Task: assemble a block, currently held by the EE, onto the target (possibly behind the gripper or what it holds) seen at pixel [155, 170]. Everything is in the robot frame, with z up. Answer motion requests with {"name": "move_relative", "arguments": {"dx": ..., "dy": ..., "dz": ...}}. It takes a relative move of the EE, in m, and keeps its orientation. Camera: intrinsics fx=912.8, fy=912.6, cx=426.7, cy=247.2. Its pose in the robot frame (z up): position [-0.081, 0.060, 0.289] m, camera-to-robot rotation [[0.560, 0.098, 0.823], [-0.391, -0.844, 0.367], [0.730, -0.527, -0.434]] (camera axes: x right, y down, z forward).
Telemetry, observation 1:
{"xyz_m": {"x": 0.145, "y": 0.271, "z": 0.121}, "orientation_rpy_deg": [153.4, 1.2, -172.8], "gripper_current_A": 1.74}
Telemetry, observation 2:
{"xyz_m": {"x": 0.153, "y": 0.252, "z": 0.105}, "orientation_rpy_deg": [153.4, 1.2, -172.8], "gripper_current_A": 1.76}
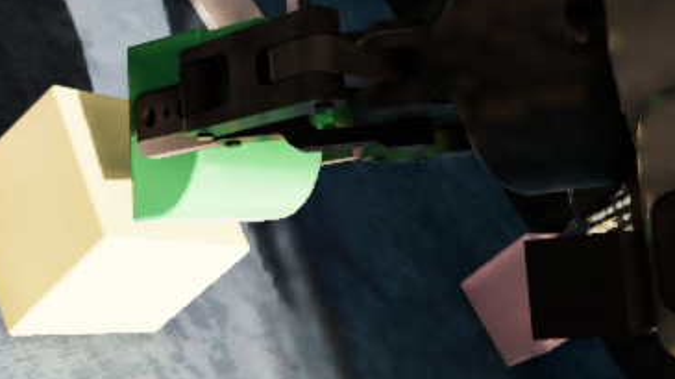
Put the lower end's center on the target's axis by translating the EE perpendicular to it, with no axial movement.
{"name": "move_relative", "arguments": {"dx": 0.000, "dy": 0.003, "dz": 0.000}}
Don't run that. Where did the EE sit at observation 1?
{"x": 0.145, "y": 0.271, "z": 0.121}
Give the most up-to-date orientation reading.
[153.4, 1.2, -172.8]
